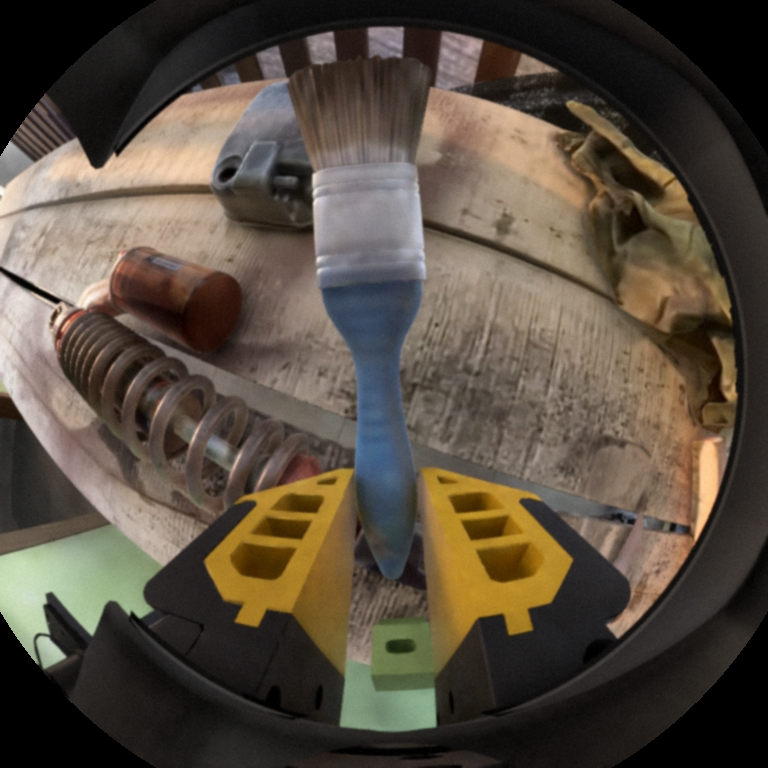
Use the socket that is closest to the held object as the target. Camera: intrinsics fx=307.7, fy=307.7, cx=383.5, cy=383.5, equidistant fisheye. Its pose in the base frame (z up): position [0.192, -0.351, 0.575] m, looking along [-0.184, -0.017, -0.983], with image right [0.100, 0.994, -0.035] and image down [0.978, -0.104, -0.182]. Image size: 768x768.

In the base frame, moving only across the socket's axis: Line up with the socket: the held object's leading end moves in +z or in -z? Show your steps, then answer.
Move right ≈ 0.2 mm, along [0.00, 1.00, -0.05]
Move away from the camera ≈ -8.0 mm, along [-0.36, -0.05, -0.93]
z: 0.2 × -0.05 + -8.0 × -0.93 = 7.4 mm
Final answer: +z
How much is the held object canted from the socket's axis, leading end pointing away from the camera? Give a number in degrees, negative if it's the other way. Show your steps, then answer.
If it were straight, the held object would be seen about 43° from end-on
It's seen about 40° from end-on
Its tail end leans 43 - 40 = 3° toward the camera, so its leading end points away from the camera
Final answer: 3
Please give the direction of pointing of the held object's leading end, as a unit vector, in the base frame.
[0.91, -0.04, -0.41]
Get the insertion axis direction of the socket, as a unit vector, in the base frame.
[0.93, -0.02, -0.36]
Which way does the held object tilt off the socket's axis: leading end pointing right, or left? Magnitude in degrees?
Left, 1°
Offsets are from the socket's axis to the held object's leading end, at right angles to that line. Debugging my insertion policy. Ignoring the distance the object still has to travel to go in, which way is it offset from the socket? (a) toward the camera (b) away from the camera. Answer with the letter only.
b
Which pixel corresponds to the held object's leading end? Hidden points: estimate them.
[392, 577]
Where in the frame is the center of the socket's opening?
[400, 646]
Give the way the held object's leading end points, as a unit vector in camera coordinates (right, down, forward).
[0.06, 0.97, 0.24]
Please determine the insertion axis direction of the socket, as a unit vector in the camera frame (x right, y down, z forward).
[0.08, 0.98, 0.18]
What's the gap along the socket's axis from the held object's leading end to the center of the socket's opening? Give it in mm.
41.7 mm
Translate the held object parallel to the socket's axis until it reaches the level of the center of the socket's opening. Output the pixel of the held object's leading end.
[398, 632]
